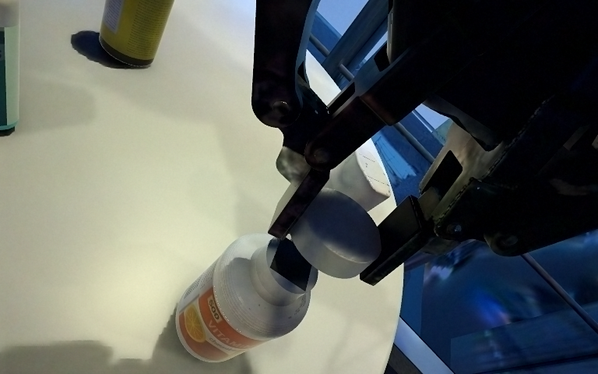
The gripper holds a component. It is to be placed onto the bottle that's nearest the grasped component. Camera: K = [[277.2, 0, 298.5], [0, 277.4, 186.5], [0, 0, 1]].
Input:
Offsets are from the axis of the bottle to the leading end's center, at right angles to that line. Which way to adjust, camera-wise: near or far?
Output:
Near.
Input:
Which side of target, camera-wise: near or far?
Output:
Far.
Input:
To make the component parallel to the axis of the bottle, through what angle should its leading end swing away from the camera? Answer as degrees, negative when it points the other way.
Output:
-2
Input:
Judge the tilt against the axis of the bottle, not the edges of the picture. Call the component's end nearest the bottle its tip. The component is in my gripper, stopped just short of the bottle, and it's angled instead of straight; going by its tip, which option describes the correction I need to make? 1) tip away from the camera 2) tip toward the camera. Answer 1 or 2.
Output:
2
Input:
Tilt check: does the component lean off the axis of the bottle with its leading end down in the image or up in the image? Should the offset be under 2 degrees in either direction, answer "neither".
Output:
down
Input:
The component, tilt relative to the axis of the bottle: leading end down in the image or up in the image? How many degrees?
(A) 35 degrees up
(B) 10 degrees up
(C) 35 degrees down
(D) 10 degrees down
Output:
D
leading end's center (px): (328, 237)
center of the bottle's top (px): (293, 262)
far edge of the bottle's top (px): (311, 249)
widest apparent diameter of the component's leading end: 91 px
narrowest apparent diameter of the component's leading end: 56 px
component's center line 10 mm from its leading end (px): (341, 223)
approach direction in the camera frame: [-0.59, 0.56, 0.58]
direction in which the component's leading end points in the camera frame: [-0.46, 0.69, 0.56]
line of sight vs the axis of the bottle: 44 degrees
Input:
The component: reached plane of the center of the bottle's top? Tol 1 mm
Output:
no
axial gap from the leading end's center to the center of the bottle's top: 2.51 cm
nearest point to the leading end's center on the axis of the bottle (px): (326, 238)
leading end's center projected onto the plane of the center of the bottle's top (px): (295, 260)
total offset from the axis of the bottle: 0.18 cm
